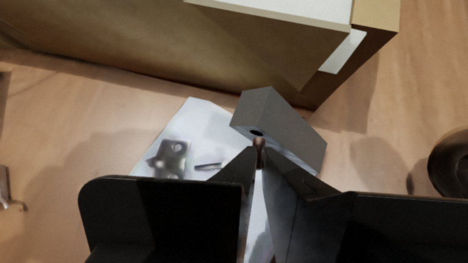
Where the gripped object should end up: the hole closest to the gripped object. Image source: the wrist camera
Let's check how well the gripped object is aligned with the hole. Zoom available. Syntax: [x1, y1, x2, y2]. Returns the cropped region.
[210, 100, 310, 200]
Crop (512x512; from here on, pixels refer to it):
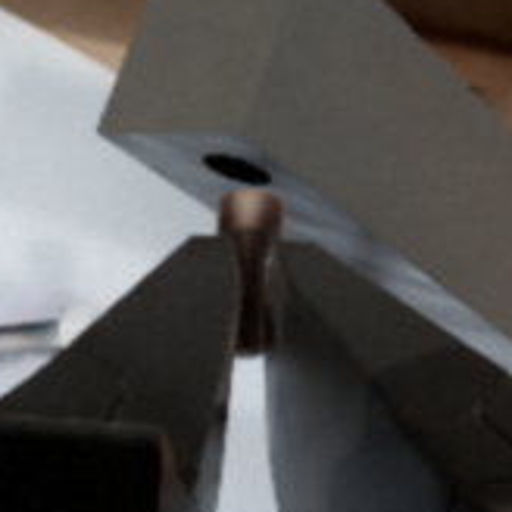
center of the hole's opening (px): (237, 170)
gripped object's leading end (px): (251, 199)
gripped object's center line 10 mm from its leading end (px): (246, 292)
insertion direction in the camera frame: [0.34, -0.90, 0.28]
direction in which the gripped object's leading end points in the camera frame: [0.09, -0.91, 0.40]
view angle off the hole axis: 72 degrees
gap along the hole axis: 2.7 mm
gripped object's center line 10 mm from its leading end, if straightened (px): (219, 289)
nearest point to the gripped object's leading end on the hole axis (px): (228, 193)
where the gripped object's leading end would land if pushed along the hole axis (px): (259, 176)
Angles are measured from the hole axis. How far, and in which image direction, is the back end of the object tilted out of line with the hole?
15° to the right
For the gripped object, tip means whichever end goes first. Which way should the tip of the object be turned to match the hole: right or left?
Right
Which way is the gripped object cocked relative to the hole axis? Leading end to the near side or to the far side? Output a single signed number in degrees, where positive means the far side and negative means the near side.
6
